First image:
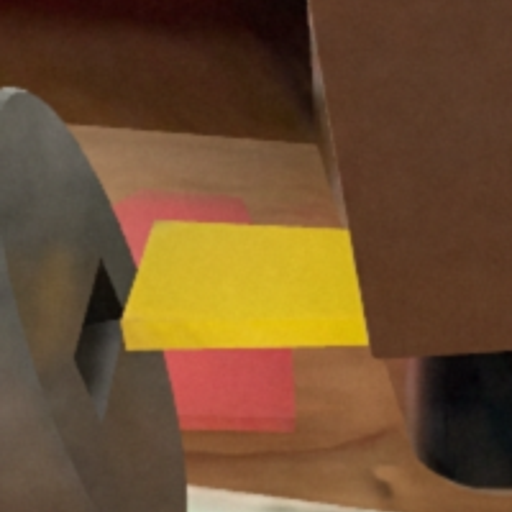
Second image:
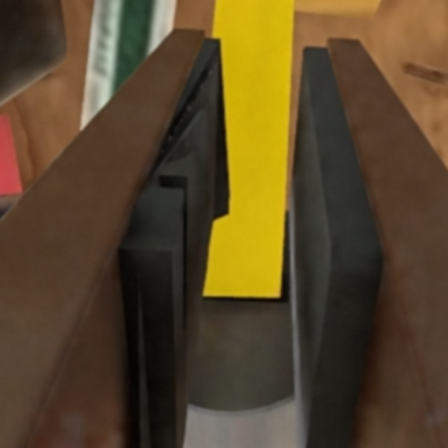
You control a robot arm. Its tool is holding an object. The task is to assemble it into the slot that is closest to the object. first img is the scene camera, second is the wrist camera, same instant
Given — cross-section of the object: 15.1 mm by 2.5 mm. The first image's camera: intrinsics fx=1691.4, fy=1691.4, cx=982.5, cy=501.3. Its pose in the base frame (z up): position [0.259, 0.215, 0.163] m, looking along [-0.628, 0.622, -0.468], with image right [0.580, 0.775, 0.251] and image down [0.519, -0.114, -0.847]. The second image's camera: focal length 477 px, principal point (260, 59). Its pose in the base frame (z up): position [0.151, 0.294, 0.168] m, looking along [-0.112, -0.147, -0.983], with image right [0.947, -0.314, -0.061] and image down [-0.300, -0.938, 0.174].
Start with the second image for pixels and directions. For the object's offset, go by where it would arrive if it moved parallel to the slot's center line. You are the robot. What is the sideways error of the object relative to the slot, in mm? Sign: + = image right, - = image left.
-0.7 mm
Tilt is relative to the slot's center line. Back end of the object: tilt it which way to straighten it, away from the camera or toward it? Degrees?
Toward the camera, 11°
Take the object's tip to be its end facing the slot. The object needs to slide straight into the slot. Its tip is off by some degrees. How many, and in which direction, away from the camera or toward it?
11 degrees, toward the camera.
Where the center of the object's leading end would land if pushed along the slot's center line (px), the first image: (83, 293)
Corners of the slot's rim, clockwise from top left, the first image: (100, 256), (126, 317), (102, 423), (73, 358)
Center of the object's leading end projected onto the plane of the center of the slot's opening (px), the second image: (234, 306)
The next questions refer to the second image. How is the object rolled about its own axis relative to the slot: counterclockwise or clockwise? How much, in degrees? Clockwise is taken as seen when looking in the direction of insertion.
7 degrees counterclockwise
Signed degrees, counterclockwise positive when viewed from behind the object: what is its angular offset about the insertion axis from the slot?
+7
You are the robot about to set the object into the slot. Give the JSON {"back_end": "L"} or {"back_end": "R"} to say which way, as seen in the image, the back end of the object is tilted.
{"back_end": "R"}
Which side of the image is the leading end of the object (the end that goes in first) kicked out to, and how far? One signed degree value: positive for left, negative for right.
7°
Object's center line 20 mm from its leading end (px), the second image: (241, 185)
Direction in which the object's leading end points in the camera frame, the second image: [-0.08, 0.95, 0.31]
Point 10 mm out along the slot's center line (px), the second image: (234, 247)
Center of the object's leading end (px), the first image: (140, 282)
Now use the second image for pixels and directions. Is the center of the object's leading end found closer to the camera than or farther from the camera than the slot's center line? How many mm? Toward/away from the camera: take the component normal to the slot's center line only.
3.8 mm closer
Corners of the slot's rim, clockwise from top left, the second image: (188, 268), (289, 273), (289, 303), (181, 298)
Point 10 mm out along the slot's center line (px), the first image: (231, 310)
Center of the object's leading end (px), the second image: (233, 290)
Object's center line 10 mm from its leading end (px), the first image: (275, 284)
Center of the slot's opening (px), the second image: (237, 285)
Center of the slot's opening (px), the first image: (101, 336)
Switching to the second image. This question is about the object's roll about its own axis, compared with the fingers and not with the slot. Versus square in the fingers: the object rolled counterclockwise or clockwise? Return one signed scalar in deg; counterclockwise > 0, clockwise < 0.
6
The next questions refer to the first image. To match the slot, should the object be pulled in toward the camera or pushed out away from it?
Pushed out
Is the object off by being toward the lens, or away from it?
Toward the lens, 1.5 mm.
